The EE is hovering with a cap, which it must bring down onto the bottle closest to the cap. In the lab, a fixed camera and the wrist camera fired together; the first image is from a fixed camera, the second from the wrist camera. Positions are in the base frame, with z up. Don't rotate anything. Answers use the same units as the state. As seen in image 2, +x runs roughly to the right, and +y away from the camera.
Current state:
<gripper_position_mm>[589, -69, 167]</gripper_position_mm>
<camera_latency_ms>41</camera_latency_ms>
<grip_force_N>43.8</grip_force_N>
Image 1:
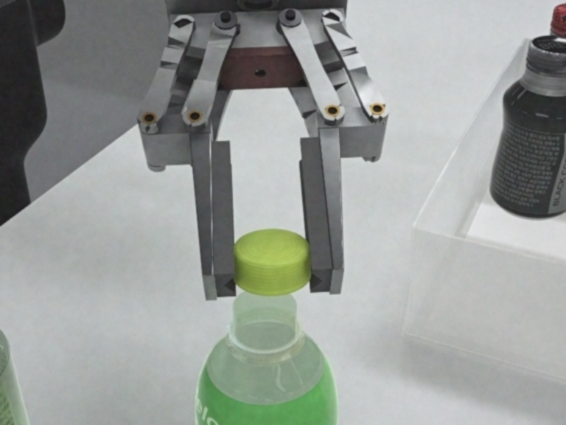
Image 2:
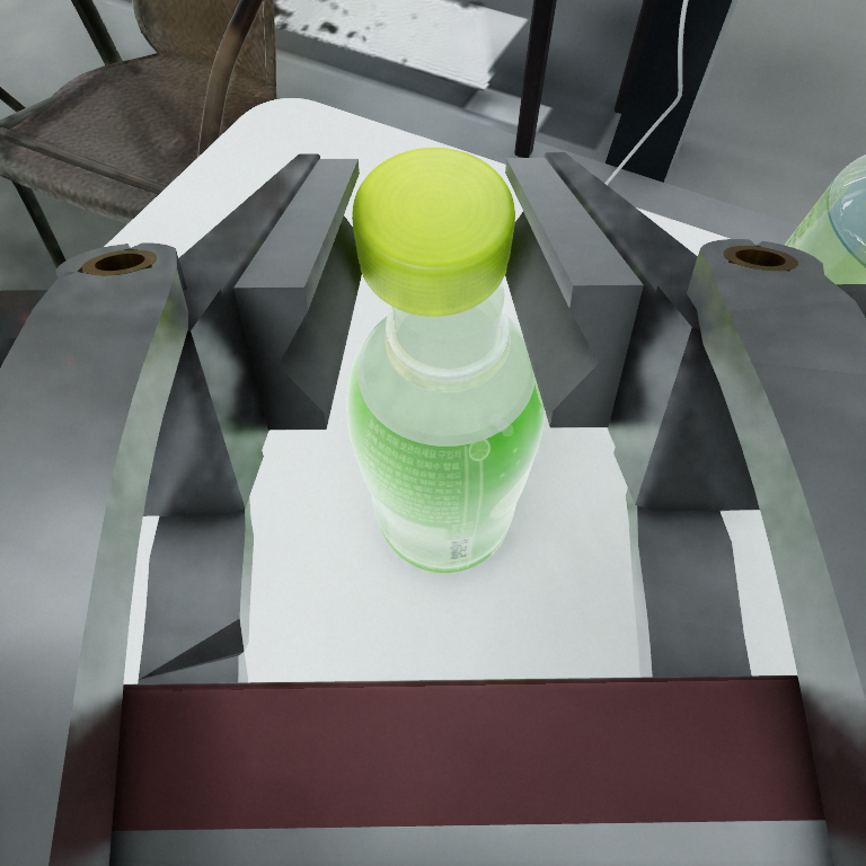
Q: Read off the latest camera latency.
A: 41 ms
